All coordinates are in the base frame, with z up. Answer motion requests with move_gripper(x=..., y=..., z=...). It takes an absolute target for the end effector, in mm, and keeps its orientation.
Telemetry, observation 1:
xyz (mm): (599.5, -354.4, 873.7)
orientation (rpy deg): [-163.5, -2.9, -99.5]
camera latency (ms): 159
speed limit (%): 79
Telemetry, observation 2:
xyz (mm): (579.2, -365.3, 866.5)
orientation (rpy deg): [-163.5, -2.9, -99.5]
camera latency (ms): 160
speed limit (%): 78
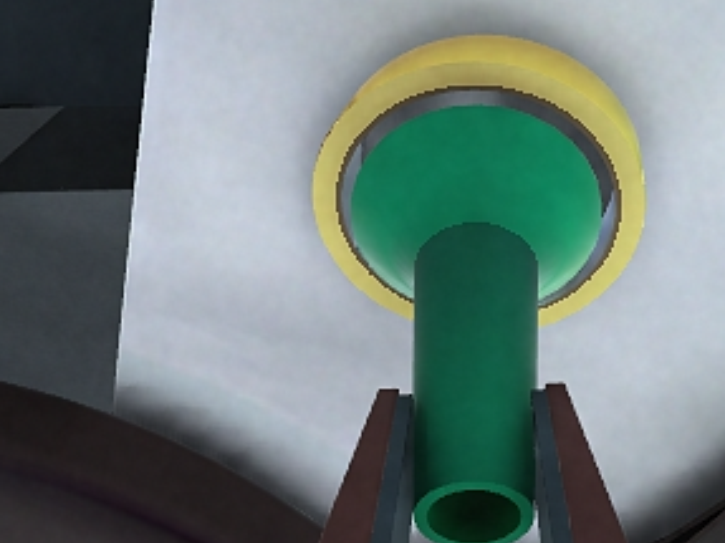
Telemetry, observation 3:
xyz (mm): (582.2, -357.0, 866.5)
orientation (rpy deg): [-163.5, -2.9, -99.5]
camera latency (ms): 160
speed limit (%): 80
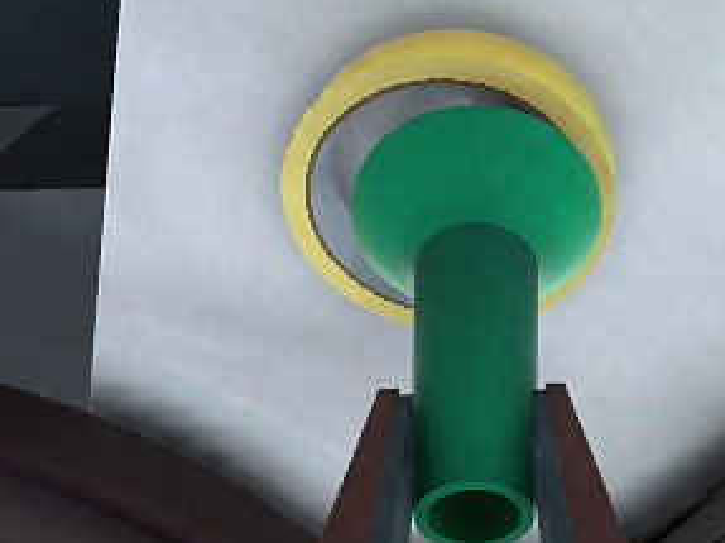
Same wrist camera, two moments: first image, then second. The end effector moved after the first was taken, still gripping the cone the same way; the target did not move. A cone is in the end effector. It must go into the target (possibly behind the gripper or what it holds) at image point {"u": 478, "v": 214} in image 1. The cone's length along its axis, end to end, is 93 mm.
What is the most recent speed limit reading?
80%

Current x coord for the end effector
582.2 mm

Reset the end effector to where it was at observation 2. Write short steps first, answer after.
Now at (582.2, -357.0, 866.5)
Move by (-3.0, -8.3, 0.0)
x: 582.2 - 3.0 = 579.2
y: -357.0 - 8.3 = -365.3
z: 866.5 + 0.0 = 866.5
Answer: move_gripper(x=579.2, y=-365.3, z=866.5)
